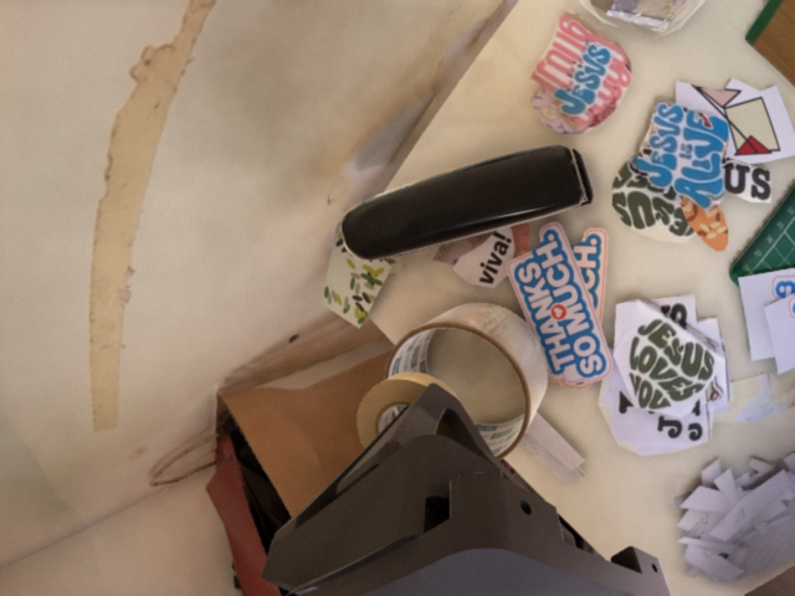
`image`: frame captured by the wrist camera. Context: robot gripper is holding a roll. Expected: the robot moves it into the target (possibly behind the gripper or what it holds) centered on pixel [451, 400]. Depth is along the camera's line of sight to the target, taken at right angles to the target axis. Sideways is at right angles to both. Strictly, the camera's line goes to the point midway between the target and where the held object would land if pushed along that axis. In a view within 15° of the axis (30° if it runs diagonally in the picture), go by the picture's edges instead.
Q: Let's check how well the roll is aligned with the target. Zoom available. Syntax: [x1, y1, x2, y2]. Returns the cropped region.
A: [290, 280, 590, 580]
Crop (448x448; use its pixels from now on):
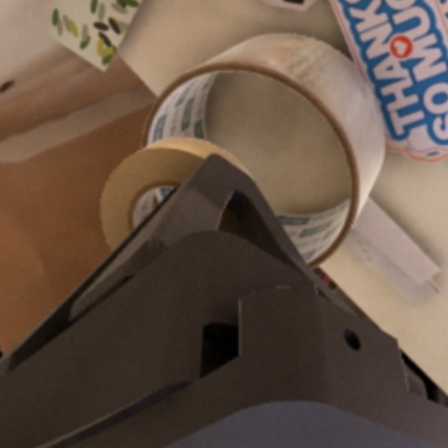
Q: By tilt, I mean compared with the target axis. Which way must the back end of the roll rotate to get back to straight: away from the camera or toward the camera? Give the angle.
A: Away from the camera, 8°
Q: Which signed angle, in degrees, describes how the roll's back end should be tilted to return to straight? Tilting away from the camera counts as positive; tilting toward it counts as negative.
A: +8°
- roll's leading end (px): [189, 212]
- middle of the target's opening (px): [241, 179]
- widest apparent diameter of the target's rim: 218 px
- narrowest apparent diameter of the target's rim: 183 px
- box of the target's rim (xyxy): [147, 71, 350, 272]
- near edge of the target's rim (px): [313, 106]
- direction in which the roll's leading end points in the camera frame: [0.44, -0.08, 0.89]
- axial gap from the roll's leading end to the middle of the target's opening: 31 mm
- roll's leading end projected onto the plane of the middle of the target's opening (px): [232, 172]
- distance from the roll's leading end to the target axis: 4 mm
